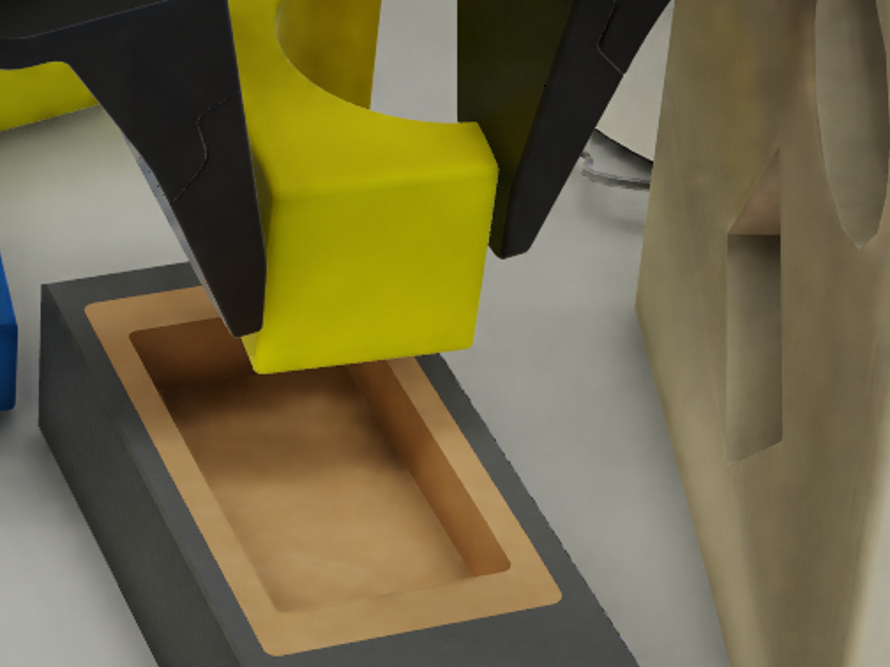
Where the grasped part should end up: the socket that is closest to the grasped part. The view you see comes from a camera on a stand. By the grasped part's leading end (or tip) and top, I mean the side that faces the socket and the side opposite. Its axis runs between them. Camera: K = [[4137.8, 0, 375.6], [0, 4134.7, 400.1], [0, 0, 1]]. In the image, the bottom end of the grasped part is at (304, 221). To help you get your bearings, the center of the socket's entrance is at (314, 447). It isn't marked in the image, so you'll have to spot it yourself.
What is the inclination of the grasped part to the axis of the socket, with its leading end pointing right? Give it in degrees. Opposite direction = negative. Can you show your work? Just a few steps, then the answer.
Leading end at (304, 221)
20 mm back along its center line: (315, 101)
If it were straight, that would be at (313, 95)
The difference has a component of 3.0 px right
At about 7.65 px/mm, that's 3.0 / 7.65 = 0.4 mm
Its top leans asin(0.4 / 20) = 1° that way, so its leading end points left
Answer: -1

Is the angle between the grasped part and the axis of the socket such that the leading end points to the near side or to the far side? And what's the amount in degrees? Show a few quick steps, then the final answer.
If it were straight, the grasped part would be seen about 56° from end-on
It's seen about 52° from end-on
Its top leans 56 - 52 = 4° to the near side, so its leading end points to the far side
Answer: far side, 4°

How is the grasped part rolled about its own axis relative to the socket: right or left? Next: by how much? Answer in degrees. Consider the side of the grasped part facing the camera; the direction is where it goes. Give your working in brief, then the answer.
Across its leading end, its midline runs from (196, 233) to (410, 209)
Matched to the socket, that would run from (198, 238) to (408, 204)
So it's rolled about 4° left
Answer: left, 4°

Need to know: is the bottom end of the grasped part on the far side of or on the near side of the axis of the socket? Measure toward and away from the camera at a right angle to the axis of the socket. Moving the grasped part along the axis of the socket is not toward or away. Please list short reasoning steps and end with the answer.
Leading end at (304, 221), socket at (314, 447)
Gap along the axis ≈ 23.5 mm
Pushed straight in, it lands at (294, 362)
Its miss has a component of 82.5 px to the far side
Scale that way ≈ 4.41 px/mm
Offset = 82.5 / 4.41 = 18.7 mm
Answer: far side
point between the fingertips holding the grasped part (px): (361, 285)
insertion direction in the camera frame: [-0.07, 0.80, 0.59]
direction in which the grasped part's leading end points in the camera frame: [-0.08, 0.76, 0.65]
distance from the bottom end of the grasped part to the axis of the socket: 19.0 mm
